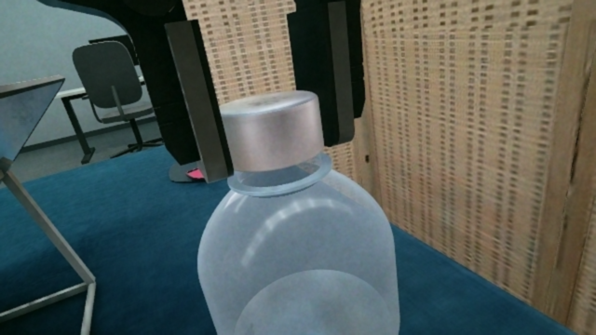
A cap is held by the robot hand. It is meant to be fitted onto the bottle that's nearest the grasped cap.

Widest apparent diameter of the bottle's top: 107 px
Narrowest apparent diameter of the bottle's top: 38 px
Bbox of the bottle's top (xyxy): [226, 149, 332, 191]
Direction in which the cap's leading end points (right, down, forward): [0.15, 0.92, 0.36]
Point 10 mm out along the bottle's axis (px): [272, 135]
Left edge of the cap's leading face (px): [222, 161]
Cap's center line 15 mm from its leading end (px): [263, 101]

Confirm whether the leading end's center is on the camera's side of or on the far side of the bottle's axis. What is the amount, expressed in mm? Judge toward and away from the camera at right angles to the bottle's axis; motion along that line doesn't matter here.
Far side, 1.9 mm

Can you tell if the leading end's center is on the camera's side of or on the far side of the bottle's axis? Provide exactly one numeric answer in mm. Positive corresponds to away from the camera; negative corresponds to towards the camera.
+1.9
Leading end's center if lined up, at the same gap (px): [276, 153]

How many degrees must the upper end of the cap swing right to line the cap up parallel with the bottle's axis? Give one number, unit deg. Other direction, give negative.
-1
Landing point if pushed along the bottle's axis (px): [276, 166]
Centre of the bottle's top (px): [279, 167]
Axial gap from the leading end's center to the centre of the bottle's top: 4.6 mm
